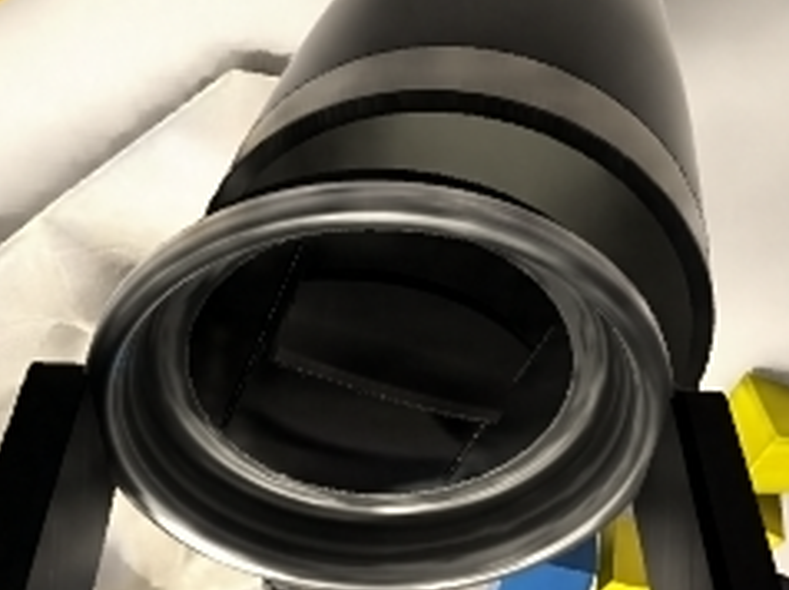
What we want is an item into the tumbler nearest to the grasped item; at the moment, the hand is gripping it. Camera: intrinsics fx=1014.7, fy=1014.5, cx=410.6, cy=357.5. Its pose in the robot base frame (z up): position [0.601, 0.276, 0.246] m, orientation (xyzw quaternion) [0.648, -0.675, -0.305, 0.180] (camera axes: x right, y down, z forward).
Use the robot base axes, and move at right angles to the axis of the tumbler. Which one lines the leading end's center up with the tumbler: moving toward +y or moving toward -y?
-y
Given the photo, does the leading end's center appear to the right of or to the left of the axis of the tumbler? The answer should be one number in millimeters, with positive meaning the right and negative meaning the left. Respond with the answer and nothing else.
-7
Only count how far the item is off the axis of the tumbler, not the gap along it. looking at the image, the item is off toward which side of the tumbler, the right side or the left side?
the left side
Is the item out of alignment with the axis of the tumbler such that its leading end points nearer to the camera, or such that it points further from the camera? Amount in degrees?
nearer, 2.8 degrees
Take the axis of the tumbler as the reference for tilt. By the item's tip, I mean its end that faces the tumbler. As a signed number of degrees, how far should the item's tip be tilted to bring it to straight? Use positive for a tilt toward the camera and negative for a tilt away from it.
-2.8°
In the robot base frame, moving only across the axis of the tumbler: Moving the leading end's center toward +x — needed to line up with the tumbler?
no
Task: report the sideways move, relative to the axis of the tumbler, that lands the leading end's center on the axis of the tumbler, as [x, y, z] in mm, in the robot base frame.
[-1.2, -6.9, 0.0]
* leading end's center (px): [381, 369]
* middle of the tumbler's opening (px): [443, 332]
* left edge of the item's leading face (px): [128, 340]
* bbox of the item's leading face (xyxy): [129, 160, 629, 516]
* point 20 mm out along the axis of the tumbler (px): [422, 435]
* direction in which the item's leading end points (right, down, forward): [0.00, -0.71, 0.71]
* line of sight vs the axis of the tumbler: 39.7 degrees
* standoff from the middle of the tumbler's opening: 9 mm
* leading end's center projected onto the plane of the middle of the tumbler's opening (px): [393, 324]
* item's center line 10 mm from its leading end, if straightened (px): [366, 422]
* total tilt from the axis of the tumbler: 9.9 degrees
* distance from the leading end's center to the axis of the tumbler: 7 mm
